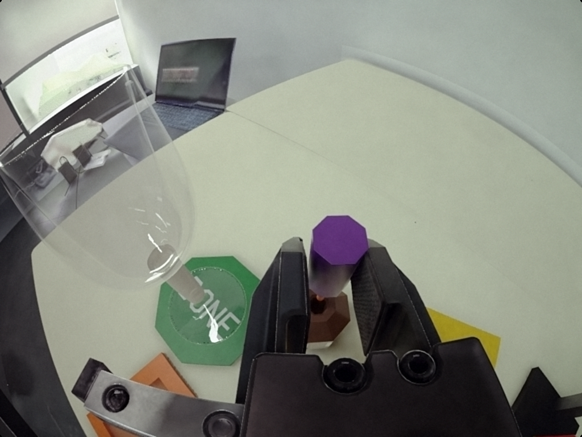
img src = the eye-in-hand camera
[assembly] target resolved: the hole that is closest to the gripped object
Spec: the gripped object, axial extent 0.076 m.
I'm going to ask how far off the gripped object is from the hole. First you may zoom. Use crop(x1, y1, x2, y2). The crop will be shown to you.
crop(270, 240, 370, 340)
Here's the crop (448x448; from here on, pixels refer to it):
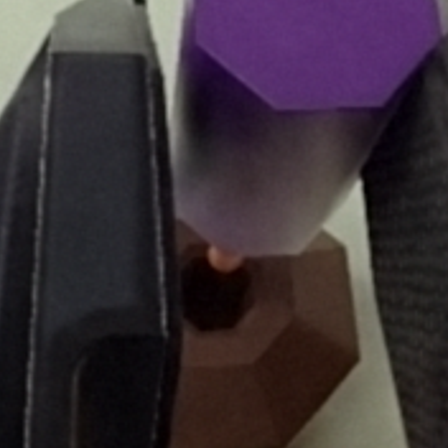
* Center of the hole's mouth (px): x=214, y=289
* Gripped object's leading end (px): x=224, y=258
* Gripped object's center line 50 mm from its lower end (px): x=272, y=124
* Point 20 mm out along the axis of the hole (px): x=225, y=241
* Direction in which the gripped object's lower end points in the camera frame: [0.02, 0.54, 0.84]
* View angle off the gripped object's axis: 15.2°
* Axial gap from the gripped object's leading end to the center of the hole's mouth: 7 mm
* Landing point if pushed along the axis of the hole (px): x=220, y=275
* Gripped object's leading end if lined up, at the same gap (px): x=218, y=273

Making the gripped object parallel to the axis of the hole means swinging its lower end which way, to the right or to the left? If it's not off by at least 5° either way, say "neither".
neither

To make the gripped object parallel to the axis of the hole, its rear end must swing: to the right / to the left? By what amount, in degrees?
Left, 1.7°

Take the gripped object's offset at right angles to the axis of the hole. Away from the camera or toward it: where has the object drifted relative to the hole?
Away from it

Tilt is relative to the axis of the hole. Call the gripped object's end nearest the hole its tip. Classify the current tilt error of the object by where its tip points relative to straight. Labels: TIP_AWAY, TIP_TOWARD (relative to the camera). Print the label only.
TIP_AWAY

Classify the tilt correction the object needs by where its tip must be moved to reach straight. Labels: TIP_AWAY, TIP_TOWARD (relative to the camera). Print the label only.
TIP_TOWARD

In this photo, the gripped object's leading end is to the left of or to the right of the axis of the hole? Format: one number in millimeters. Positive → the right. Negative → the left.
0
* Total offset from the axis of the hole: 2 mm
